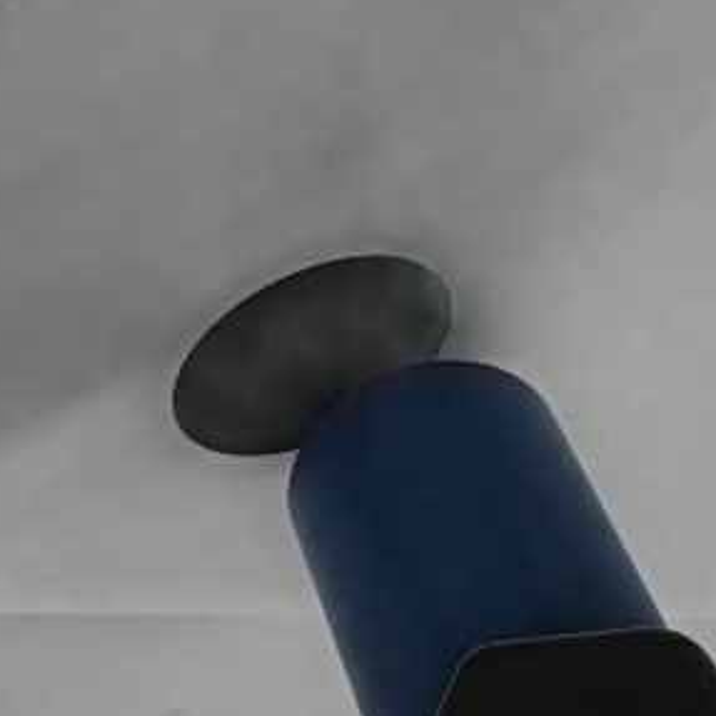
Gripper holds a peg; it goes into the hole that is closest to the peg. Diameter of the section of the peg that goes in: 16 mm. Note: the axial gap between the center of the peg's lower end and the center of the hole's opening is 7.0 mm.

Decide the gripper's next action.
Tilt the peg's tail end 3 degrees right and 20 degrees away from the camera, pivoting on its leading end. Move the peg 2.6 mm left and 4.5 mm towards the camera. Then push it straight in.
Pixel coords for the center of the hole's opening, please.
(314, 360)
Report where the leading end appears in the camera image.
(424, 473)
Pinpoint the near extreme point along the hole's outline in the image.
(274, 284)
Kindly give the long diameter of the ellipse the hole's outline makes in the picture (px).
296
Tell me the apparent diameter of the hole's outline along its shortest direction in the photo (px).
162
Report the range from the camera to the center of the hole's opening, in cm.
14.9 cm
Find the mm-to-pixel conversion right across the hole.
17.7
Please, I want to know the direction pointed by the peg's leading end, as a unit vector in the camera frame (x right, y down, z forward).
[-0.19, -0.48, 0.86]
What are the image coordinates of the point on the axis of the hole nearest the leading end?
(363, 457)
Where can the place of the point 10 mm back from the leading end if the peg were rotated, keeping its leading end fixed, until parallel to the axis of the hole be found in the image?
(499, 618)
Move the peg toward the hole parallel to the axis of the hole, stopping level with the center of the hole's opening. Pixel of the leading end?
(374, 378)
